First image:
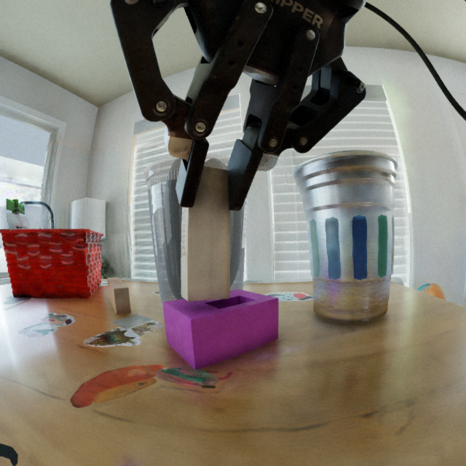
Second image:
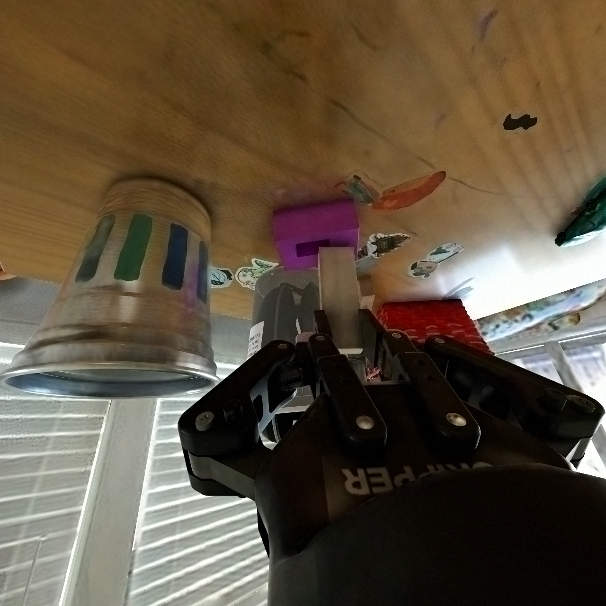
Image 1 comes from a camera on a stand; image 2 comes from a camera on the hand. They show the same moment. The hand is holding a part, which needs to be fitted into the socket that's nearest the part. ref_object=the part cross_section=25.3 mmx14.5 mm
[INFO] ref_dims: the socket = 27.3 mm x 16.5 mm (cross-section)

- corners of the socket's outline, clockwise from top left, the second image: (293, 244), (330, 238), (331, 252), (297, 257)
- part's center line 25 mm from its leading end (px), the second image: (337, 281)
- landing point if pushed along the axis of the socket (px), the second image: (334, 247)
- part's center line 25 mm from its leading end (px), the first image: (205, 255)
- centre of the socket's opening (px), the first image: (230, 301)
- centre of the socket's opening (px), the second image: (313, 248)
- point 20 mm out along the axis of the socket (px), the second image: (315, 270)
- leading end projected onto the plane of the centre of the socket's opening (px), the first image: (205, 305)
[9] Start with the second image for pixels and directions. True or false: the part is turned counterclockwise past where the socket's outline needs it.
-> False
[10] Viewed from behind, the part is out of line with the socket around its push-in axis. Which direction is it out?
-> Clockwise
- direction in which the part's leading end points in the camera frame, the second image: [-0.01, -0.91, 0.41]
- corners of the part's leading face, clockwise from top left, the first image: (181, 296), (220, 294), (230, 298), (187, 301)
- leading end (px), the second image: (335, 252)
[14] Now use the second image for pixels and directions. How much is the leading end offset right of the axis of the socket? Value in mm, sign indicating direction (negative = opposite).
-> 16
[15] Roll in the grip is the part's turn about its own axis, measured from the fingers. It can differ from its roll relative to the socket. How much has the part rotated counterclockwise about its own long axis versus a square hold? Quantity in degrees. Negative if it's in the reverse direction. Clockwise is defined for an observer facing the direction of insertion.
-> 1
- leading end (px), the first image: (205, 297)
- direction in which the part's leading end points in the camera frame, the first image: [0.00, 1.00, -0.09]
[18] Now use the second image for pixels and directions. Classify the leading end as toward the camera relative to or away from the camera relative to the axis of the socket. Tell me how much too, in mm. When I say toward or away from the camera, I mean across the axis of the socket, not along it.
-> 3 mm away
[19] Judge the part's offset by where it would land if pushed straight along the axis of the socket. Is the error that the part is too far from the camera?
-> Yes
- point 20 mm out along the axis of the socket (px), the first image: (229, 269)
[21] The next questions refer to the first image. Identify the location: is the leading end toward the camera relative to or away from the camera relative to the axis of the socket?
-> toward
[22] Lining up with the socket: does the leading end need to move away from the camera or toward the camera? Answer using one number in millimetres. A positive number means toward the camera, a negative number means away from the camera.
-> -6
